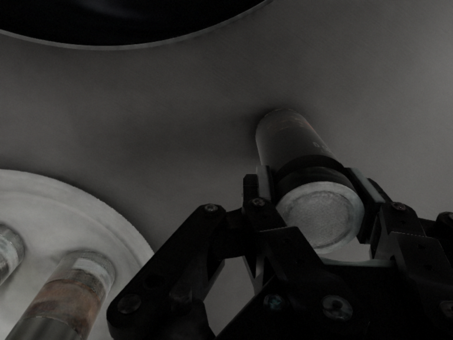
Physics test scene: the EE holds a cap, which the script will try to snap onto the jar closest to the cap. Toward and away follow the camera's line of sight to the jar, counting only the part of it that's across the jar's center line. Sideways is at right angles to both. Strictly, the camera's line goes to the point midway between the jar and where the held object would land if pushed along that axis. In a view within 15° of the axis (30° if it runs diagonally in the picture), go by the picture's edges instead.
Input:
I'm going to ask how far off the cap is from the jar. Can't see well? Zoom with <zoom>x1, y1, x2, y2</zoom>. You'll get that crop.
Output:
<zoom>230, 140, 370, 280</zoom>
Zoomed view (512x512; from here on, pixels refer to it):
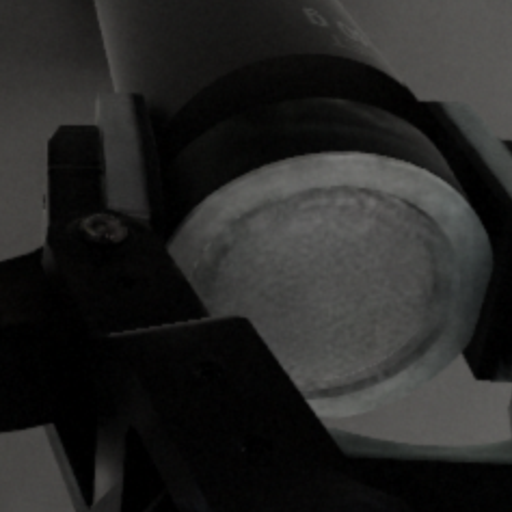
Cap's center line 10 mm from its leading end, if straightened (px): (316, 277)
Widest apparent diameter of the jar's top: 304 px
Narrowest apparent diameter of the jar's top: 254 px
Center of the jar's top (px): (292, 191)
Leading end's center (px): (297, 234)
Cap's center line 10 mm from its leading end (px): (314, 284)
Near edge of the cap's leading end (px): (239, 113)
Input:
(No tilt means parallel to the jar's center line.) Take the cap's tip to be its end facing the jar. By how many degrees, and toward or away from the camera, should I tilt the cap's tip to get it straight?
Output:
5 degrees, away from the camera.
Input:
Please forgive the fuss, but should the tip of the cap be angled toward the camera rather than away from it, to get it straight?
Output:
No
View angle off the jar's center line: 32 degrees
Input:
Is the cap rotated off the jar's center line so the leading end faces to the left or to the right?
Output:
Right
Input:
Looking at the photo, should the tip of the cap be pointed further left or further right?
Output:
It should be pointed further left.
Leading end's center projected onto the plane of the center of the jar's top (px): (281, 201)
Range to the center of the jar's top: 16.1 cm
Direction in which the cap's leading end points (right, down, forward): [0.02, -0.50, 0.86]
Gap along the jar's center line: 8.8 mm
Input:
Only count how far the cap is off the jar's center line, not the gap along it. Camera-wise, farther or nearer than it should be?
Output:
Farther
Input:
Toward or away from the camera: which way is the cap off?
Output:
Away from the camera
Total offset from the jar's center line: 1.9 mm
